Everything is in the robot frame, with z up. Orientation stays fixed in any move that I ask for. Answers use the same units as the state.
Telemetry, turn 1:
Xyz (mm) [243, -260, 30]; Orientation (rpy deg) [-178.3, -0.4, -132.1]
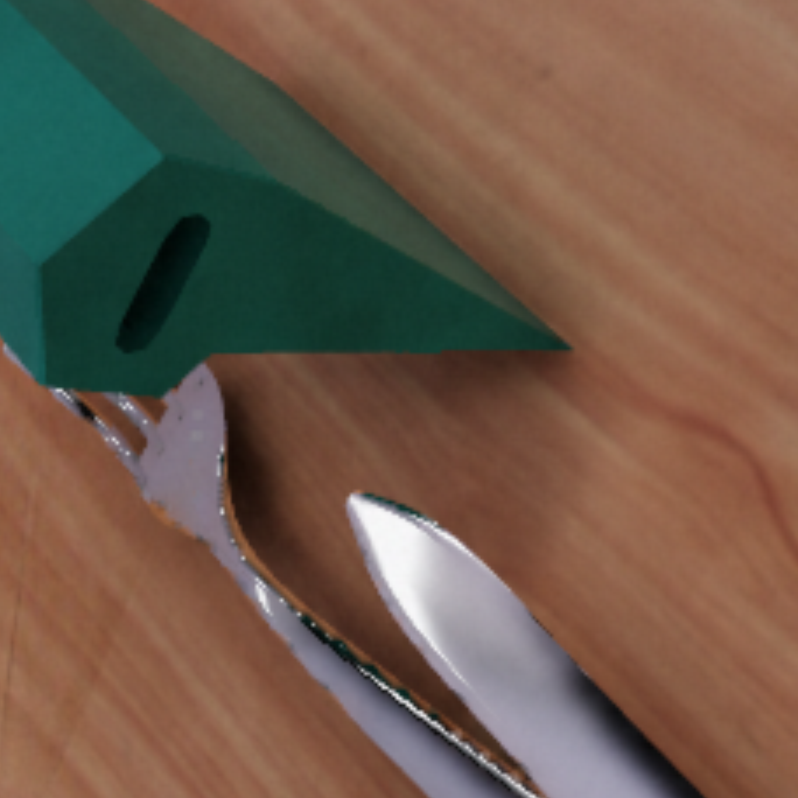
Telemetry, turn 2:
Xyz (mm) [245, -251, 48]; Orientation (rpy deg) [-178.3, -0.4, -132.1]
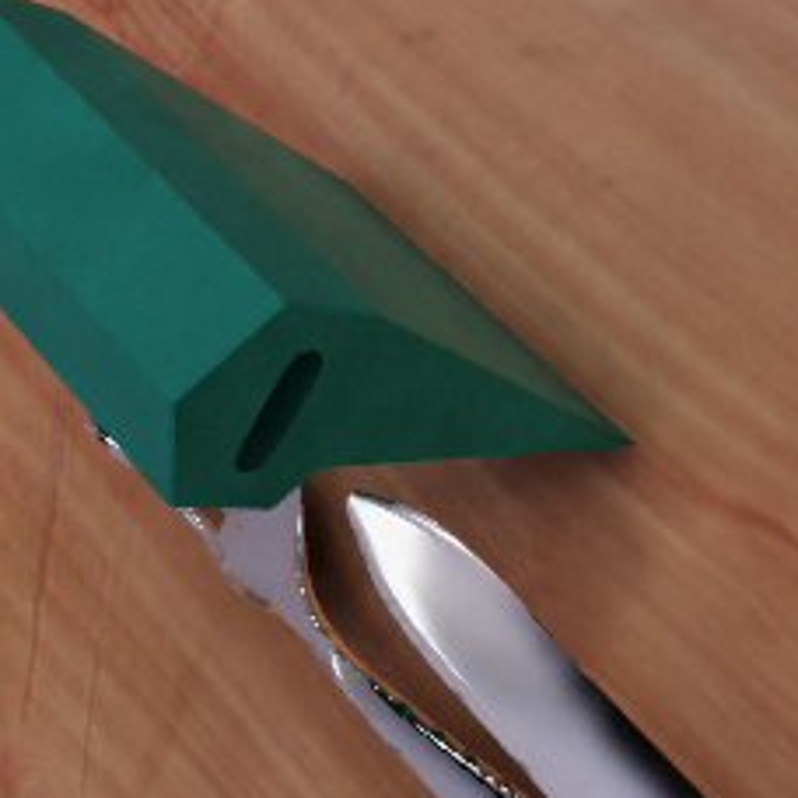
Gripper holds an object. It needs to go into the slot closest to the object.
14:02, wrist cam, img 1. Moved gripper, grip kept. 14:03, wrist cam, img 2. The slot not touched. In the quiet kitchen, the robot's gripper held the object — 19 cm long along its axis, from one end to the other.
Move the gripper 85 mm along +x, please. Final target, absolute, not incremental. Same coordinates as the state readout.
[330, -251, 48]
